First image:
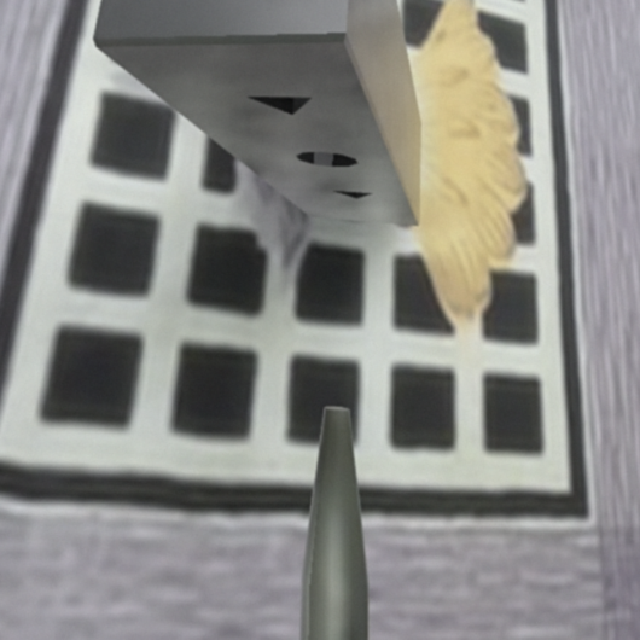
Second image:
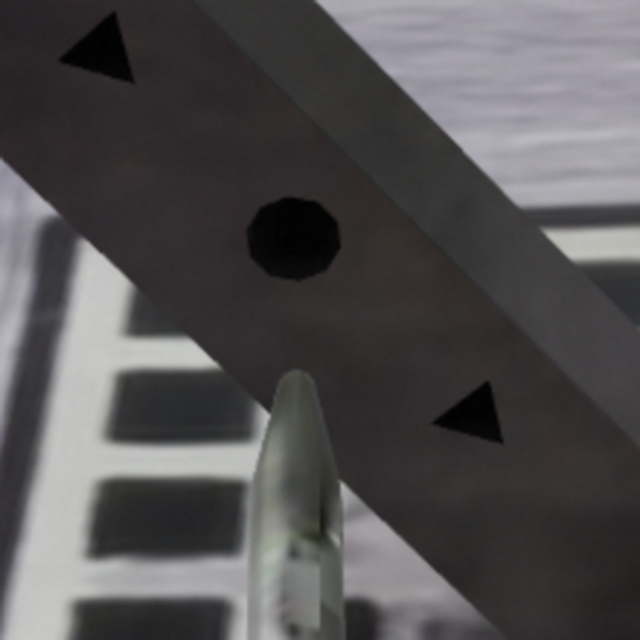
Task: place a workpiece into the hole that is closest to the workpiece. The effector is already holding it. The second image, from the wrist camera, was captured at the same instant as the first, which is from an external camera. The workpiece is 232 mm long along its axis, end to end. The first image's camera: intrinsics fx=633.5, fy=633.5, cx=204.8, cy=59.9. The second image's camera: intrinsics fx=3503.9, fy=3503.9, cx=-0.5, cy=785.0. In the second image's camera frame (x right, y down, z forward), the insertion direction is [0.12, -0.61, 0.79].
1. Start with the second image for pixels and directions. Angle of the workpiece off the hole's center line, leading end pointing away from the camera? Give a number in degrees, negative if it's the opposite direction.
1

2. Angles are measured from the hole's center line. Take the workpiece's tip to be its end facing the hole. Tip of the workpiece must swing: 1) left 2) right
2

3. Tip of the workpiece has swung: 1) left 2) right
1

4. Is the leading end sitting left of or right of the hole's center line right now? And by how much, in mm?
right, 1 mm

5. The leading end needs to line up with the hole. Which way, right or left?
left

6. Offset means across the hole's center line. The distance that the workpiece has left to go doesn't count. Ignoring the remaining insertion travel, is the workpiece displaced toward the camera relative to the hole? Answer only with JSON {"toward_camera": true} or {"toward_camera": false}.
{"toward_camera": true}

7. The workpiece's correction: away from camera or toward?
Away from the camera.
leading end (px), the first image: (337, 408)
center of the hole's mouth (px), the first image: (326, 159)
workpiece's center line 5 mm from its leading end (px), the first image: (335, 464)
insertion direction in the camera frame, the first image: [0.14, -0.93, 0.35]
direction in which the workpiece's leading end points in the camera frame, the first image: [0.10, -0.93, 0.34]
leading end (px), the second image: (296, 384)
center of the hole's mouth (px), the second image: (293, 239)
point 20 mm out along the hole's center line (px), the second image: (278, 371)
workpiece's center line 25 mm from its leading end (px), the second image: (290, 580)
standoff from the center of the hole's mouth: 26 mm
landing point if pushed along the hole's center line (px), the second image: (315, 209)
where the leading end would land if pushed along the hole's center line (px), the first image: (350, 159)

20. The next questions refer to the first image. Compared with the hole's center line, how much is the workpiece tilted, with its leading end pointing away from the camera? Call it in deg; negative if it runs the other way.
-1

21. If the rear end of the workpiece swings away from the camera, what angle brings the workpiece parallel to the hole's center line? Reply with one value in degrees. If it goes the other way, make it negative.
-1
